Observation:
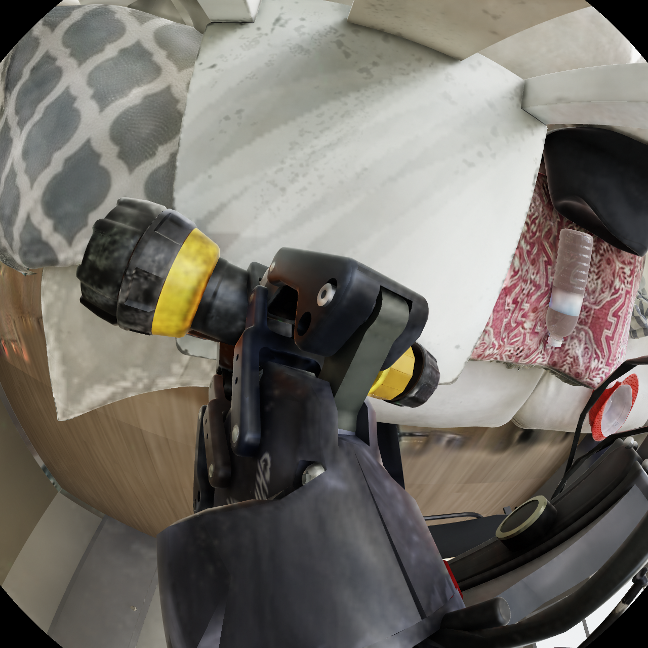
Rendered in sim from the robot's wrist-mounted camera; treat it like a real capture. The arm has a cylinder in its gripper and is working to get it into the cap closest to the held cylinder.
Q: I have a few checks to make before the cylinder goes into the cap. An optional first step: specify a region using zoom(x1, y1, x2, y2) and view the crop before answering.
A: zoom(130, 150, 500, 520)
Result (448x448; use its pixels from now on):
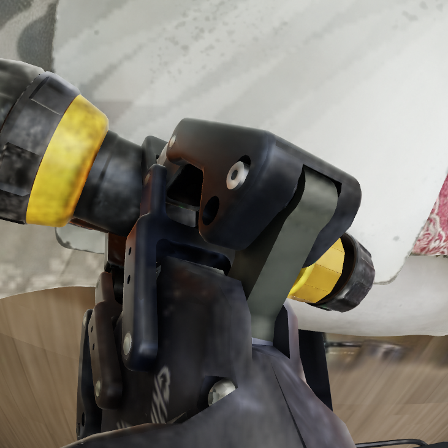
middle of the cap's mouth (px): (324, 266)
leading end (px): (315, 265)
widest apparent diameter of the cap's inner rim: 74 px
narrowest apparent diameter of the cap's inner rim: 48 px
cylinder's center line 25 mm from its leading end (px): (283, 253)
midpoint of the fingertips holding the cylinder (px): (144, 184)
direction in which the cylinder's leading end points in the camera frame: [0.84, 0.36, 0.41]
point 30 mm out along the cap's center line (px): (291, 246)
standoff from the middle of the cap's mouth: 13.6 mm
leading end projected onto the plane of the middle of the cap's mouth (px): (330, 274)
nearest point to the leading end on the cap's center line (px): (310, 257)
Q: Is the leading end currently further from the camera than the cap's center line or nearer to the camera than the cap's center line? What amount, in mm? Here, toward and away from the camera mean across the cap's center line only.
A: 8.4 mm nearer
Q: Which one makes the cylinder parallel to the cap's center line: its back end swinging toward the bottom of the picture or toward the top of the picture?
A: up
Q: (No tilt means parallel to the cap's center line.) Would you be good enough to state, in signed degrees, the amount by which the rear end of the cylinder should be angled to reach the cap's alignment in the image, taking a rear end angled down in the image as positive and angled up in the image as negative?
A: -7.1°
